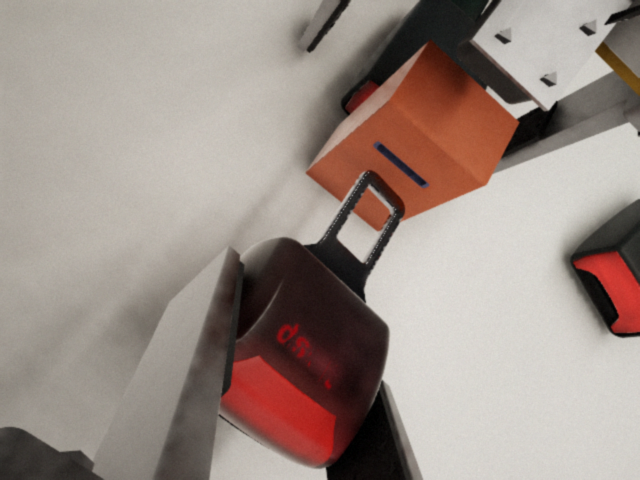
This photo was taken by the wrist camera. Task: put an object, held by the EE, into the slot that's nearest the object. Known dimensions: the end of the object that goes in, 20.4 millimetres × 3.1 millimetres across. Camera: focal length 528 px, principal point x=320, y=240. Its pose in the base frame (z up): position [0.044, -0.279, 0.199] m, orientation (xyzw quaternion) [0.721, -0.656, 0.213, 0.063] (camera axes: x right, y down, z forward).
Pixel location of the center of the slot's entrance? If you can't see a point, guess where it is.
x=401, y=165

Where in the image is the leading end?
x=387, y=186

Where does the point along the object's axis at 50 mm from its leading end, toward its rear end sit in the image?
x=312, y=308

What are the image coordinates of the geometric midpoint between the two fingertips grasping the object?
x=285, y=348

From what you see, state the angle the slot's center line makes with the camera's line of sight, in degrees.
56°

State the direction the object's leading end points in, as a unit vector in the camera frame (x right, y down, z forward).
[0.49, -0.75, 0.45]

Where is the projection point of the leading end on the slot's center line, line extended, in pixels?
x=384, y=192

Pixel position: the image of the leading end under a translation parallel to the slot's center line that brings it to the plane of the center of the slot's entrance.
x=404, y=159

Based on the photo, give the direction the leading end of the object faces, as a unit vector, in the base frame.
[0.85, -0.52, -0.07]

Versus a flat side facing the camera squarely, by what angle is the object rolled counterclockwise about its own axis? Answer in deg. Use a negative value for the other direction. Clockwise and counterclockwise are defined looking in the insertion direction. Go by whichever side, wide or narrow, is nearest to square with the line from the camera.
-26

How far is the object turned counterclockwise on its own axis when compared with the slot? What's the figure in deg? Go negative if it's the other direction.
-9

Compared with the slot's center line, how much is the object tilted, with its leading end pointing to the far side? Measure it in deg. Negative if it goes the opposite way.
+4

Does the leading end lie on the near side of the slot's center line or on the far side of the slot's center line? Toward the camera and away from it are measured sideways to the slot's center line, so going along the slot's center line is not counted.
Near side

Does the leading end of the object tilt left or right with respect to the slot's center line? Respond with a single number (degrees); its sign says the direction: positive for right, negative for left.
0

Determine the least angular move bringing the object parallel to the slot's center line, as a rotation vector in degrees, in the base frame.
[-2, -4, 1]

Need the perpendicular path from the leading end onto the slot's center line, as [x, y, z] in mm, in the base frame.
[-0.6, -1.0, -3.6]

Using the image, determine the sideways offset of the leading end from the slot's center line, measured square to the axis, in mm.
3.8 mm
